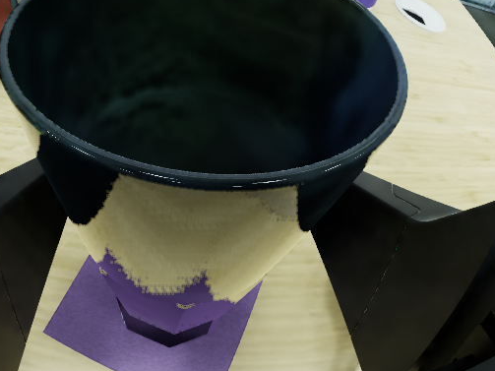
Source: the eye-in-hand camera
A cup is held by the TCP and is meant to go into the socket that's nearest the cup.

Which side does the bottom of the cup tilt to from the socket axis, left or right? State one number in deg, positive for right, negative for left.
0.5
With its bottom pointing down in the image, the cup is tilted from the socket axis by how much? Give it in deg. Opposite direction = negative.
5.9
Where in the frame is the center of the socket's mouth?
(171, 290)
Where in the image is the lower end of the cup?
(175, 278)
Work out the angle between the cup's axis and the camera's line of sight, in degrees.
20.6
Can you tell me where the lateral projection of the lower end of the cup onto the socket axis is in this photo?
(174, 278)
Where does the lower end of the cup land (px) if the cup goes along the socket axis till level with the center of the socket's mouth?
(171, 290)
